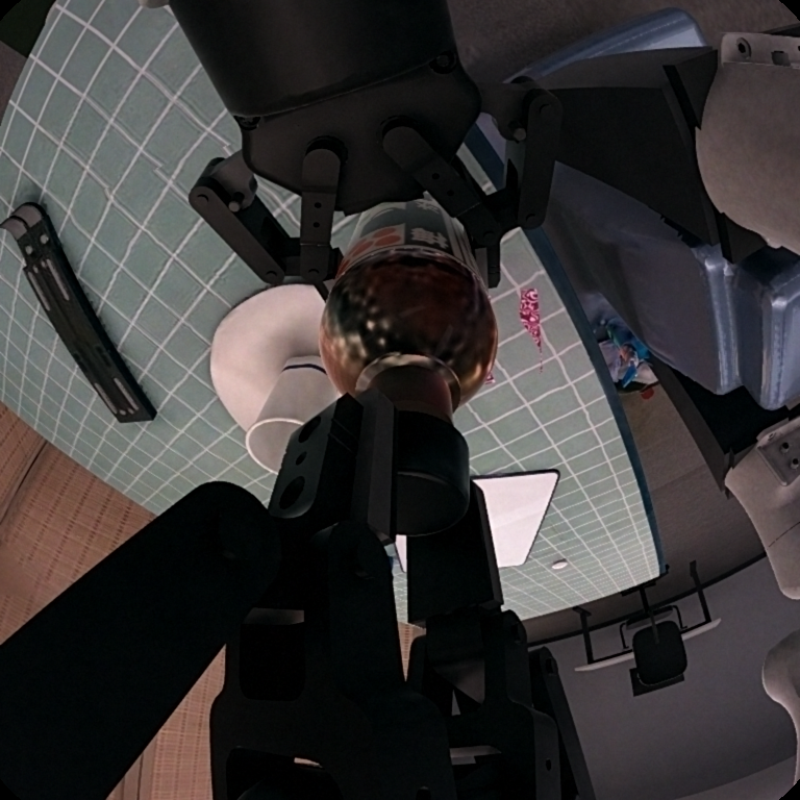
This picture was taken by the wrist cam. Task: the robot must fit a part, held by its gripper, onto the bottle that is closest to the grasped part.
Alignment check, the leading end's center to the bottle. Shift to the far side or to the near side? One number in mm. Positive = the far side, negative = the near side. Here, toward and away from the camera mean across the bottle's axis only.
-0.2

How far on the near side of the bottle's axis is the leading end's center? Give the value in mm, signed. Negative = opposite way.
-0.2

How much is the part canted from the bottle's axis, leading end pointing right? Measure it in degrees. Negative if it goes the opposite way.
+4.5

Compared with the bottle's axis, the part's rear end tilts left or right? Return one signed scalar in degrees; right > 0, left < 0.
-4.5

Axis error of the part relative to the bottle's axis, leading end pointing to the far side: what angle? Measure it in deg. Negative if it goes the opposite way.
+1.2

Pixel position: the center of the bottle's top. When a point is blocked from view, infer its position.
(407, 434)

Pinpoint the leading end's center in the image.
(408, 453)

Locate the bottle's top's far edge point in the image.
(407, 463)

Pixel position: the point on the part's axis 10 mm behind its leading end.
(405, 485)

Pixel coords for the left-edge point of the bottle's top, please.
(360, 434)

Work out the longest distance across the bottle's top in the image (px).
94 px

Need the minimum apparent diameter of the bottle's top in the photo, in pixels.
63 px

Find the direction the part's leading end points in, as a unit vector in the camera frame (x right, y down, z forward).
[0.10, -0.67, 0.74]

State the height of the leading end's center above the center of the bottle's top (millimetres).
6.3 mm

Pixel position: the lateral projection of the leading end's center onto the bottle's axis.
(407, 453)

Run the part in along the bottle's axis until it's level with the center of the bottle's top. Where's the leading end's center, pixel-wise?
(408, 435)

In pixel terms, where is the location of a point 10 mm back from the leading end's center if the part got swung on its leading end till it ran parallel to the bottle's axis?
(408, 486)
